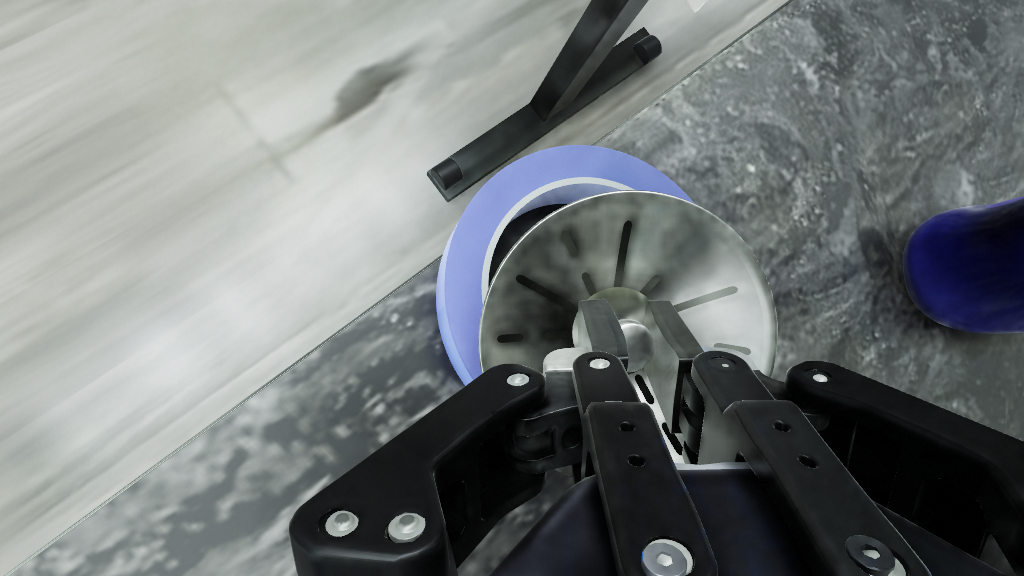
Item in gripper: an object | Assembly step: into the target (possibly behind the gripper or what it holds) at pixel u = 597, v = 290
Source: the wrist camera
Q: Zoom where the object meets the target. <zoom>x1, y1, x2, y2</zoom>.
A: <zoom>340, 46, 870, 576</zoom>
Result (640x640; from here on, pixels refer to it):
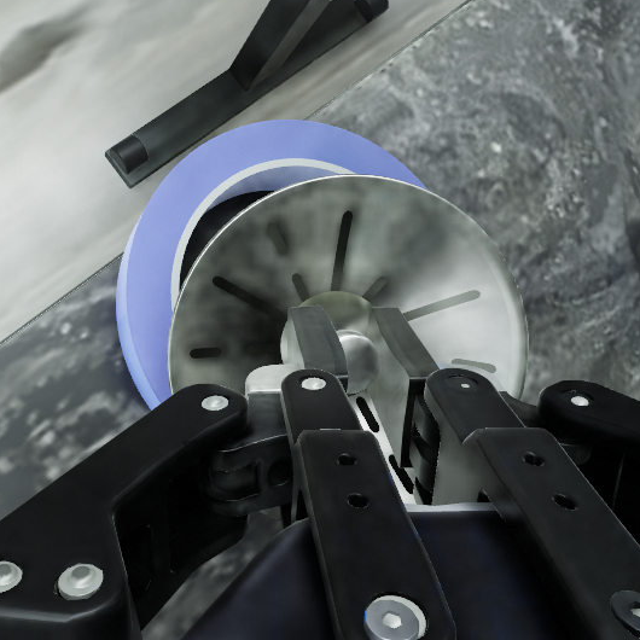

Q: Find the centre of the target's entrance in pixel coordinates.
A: (310, 295)

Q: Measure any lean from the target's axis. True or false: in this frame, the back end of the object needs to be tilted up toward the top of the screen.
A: True

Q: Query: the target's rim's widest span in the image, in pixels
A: 271 px

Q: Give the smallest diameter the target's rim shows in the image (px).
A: 247 px

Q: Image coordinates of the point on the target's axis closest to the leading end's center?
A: (335, 286)

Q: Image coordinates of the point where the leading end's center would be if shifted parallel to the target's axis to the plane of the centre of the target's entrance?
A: (308, 348)

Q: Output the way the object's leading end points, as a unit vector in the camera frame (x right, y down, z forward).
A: [-0.03, -0.12, 0.99]

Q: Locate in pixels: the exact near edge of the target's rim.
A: (182, 328)

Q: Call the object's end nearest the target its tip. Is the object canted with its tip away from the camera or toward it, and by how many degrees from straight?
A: Tip away from the camera, 16°

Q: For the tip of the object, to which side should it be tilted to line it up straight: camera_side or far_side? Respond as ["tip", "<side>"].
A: ["tip", "camera_side"]

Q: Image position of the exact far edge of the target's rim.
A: (424, 266)

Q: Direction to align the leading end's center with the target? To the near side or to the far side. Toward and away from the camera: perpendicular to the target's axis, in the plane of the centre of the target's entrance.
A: Far side

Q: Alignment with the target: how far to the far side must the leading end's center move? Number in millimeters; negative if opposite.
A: 4.9

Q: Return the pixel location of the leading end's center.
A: (334, 343)
